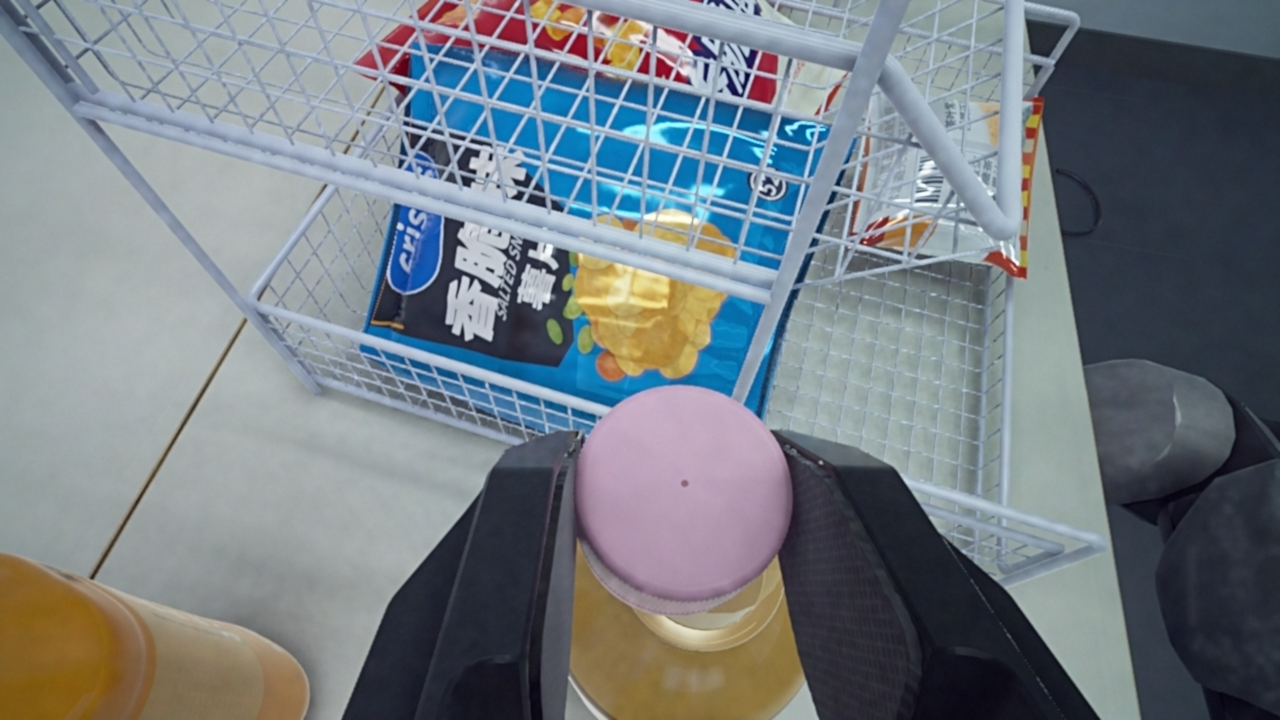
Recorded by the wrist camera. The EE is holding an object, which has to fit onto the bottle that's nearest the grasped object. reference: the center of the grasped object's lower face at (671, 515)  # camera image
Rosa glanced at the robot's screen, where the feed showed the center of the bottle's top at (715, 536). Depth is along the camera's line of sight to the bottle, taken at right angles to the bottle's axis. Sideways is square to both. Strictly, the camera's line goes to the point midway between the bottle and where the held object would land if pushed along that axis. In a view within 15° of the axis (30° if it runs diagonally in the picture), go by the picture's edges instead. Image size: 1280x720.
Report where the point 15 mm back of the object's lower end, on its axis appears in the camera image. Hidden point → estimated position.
(682, 489)
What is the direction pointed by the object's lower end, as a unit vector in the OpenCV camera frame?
[-0.05, 0.44, 0.90]
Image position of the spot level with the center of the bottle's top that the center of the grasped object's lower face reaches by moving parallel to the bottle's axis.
(667, 530)
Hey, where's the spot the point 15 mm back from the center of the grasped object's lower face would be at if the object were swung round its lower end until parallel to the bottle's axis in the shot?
(681, 482)
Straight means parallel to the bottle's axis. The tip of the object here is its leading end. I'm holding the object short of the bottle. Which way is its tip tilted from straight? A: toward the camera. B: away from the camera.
B
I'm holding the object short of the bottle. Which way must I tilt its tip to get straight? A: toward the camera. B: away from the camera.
A
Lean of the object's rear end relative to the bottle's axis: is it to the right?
yes
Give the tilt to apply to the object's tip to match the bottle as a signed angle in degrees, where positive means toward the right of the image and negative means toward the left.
+1.7°
